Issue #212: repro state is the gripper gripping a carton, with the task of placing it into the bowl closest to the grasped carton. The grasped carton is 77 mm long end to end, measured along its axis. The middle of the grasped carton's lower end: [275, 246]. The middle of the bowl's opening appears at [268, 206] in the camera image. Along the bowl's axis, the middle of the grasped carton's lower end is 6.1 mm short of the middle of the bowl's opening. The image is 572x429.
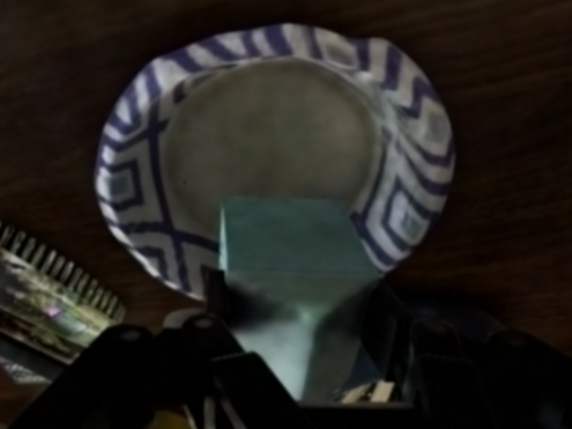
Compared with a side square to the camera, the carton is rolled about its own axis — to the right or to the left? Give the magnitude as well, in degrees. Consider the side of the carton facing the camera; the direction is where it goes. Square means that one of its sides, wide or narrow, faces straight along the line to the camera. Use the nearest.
Right, 15°

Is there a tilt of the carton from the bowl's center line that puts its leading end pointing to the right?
No

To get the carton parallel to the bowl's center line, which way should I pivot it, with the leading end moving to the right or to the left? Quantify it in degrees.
Right, 6°

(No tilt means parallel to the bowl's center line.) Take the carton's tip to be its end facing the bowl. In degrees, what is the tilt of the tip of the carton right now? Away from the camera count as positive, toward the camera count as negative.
+8°

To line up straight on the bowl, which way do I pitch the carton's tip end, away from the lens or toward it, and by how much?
Toward the lens, 8°

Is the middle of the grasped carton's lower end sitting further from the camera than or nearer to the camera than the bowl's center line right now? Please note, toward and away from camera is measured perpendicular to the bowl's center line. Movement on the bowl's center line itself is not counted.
Further

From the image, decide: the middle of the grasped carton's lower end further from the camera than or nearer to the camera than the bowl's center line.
Further
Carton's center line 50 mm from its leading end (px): [291, 323]
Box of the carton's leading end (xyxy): [218, 195, 340, 290]
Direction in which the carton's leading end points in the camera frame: [-0.04, -0.59, 0.80]
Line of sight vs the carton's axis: 35°
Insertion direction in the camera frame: [0.05, -0.71, 0.70]
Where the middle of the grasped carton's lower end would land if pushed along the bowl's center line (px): [275, 237]
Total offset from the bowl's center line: 0.0186 m
